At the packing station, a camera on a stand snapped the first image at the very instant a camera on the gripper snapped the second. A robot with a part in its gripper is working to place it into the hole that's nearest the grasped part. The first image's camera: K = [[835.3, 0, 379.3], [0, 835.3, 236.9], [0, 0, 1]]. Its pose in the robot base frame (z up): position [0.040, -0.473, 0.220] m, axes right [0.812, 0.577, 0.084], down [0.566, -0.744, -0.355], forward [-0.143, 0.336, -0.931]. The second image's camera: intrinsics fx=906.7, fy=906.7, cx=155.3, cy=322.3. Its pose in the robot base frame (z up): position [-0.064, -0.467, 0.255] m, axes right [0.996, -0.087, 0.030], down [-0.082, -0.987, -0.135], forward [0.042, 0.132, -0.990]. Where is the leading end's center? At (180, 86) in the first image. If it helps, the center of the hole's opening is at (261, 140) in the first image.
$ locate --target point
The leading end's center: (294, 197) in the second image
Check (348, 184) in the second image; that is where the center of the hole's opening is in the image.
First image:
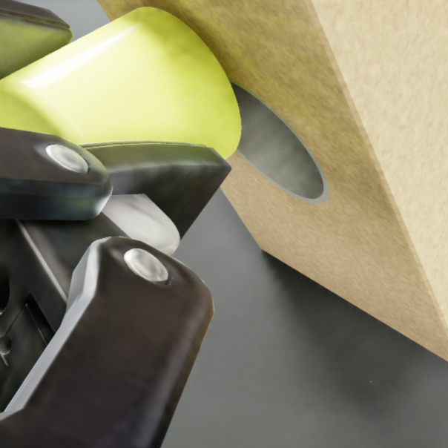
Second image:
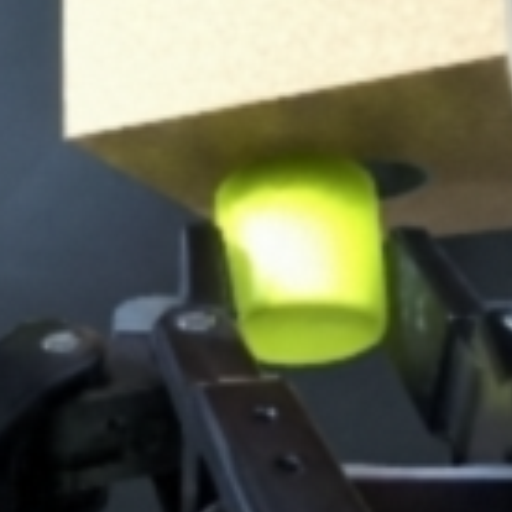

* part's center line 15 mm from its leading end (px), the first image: (116, 125)
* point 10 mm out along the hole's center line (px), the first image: (226, 175)
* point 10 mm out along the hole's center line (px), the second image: (351, 231)
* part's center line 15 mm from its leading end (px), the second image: (299, 265)
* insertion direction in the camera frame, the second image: [-0.02, -0.99, 0.13]
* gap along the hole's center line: 6 mm
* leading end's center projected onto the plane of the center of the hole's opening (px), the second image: (293, 168)
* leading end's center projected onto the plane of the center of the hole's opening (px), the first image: (202, 66)
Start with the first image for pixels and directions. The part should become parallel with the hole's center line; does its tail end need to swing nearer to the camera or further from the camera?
further
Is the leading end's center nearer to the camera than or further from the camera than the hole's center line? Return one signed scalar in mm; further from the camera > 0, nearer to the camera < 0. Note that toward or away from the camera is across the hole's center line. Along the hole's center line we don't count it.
-5
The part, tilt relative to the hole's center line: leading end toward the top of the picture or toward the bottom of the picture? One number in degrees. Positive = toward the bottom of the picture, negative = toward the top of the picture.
8.8
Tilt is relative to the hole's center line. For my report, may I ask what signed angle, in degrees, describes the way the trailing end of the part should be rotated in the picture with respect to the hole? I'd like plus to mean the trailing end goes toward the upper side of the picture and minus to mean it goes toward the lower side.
-8.8°
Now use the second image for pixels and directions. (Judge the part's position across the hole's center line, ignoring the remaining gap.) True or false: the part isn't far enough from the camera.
True
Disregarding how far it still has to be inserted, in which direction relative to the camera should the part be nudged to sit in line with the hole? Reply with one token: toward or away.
away
